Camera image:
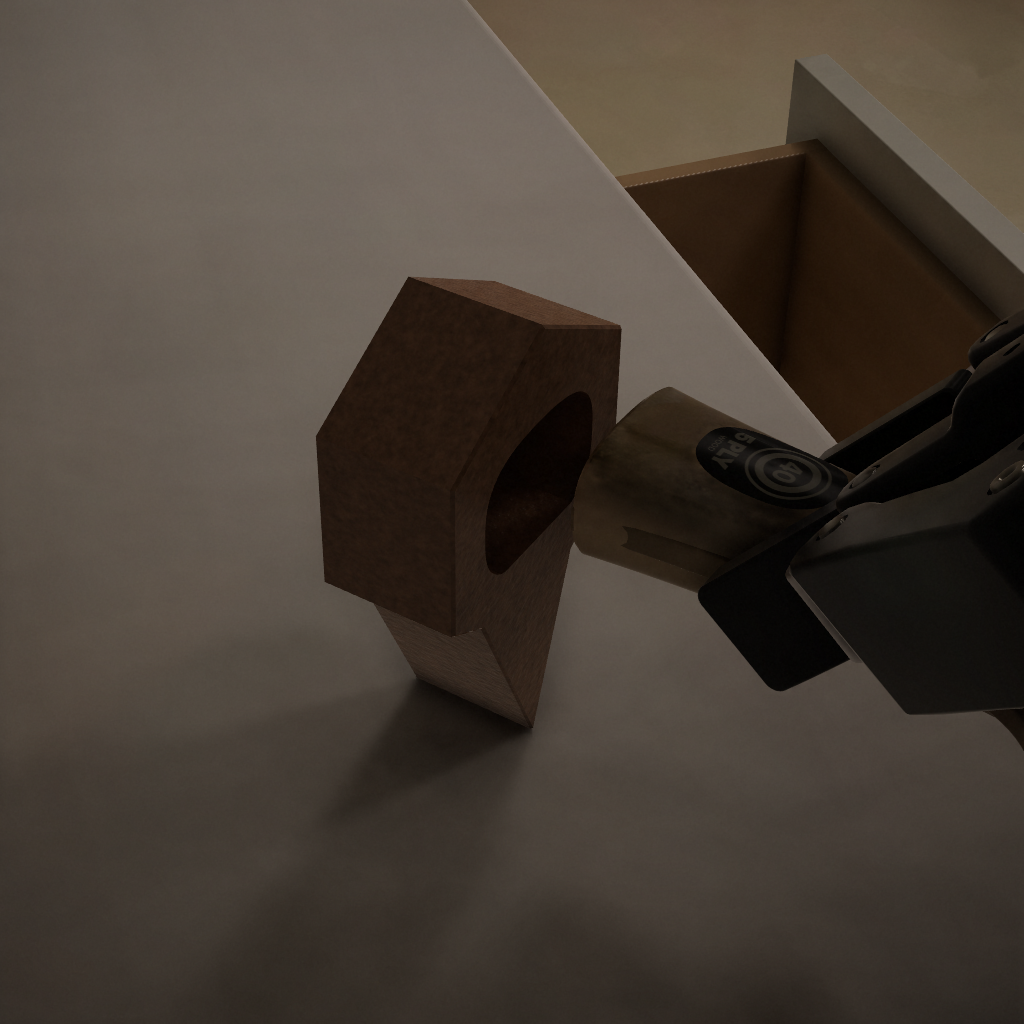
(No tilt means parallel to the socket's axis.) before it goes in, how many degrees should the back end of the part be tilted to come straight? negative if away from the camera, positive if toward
-3°

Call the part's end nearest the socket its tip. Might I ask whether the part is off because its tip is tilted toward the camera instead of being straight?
No

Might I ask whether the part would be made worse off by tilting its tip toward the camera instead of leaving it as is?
No

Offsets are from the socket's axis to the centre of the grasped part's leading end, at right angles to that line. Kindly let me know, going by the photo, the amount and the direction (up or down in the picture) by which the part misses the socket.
Up, 7.4 mm

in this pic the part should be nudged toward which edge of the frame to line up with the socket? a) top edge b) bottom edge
b

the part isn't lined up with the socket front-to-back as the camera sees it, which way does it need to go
forward, toward the camera

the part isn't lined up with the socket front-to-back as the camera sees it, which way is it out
back, away from the camera

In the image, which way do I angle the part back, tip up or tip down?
Tip down

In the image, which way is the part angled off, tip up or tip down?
Tip up
